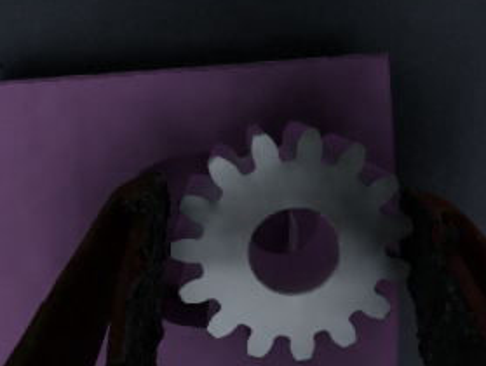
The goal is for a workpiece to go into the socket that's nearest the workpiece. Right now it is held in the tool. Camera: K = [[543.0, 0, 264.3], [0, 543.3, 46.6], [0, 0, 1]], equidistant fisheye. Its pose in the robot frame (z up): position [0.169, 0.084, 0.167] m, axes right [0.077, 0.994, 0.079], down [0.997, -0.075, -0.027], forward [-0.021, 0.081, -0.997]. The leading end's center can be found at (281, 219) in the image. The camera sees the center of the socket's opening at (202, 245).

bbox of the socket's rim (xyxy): [107, 152, 296, 328]
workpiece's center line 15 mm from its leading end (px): (288, 237)
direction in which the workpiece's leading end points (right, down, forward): [-0.07, 0.09, 0.99]
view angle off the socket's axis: 19 degrees
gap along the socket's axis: 16 mm
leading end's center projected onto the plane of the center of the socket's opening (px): (273, 200)
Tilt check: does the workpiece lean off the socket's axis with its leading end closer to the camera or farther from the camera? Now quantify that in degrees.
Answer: 4 degrees farther
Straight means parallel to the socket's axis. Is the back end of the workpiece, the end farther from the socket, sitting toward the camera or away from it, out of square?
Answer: Toward the camera
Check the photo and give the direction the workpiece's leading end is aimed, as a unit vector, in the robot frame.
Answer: [0.06, 0.01, -1.00]
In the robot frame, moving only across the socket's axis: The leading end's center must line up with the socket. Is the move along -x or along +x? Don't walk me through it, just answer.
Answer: +x
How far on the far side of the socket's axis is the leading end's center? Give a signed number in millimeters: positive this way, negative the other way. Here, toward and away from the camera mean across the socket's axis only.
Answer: -10
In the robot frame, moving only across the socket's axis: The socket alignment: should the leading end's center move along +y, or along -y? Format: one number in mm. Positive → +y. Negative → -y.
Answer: -18
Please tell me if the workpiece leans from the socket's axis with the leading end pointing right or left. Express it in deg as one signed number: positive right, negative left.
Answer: 0
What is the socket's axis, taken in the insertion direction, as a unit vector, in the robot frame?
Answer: [0.00, 0.00, -1.00]
